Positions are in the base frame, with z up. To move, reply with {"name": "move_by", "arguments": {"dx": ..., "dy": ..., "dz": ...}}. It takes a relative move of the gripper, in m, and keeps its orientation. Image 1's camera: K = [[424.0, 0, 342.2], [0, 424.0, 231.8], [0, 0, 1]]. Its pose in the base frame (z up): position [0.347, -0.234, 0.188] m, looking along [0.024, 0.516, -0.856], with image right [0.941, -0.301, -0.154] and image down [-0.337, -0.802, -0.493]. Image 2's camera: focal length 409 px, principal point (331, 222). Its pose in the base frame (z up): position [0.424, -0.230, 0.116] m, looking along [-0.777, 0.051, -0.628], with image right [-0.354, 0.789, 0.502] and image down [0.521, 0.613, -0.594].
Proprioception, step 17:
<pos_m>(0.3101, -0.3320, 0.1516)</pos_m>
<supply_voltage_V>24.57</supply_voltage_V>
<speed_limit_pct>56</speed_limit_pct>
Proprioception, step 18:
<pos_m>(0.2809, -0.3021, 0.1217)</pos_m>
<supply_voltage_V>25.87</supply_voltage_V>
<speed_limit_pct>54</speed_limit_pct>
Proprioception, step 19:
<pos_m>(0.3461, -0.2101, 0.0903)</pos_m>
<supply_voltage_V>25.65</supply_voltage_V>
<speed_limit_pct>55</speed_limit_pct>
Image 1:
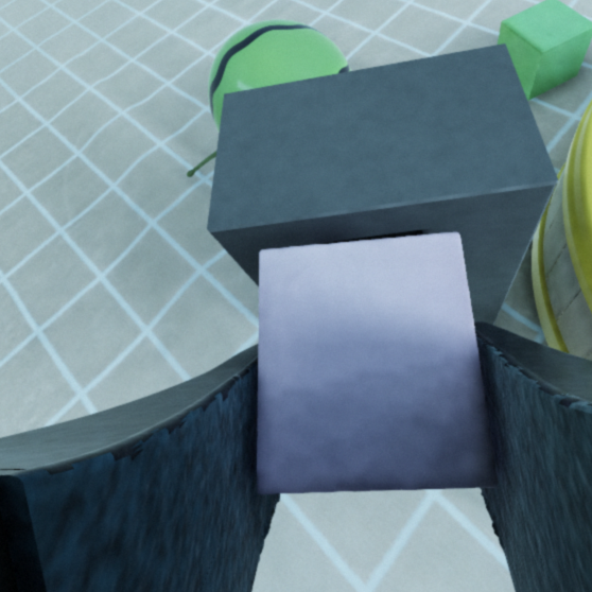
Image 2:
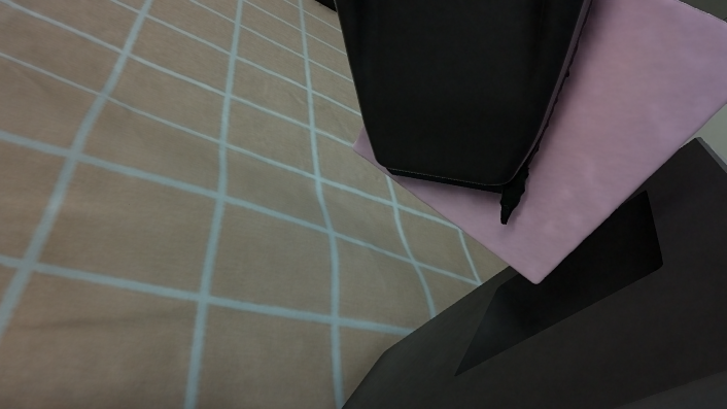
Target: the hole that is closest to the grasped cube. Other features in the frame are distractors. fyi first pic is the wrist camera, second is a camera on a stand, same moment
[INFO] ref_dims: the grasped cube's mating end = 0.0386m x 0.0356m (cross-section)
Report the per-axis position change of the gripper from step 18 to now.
(0.0652, 0.0920, -0.0314)
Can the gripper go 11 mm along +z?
{"name": "move_by", "arguments": {"dx": 0.0000, "dy": 0.0000, "dz": 0.0110}}
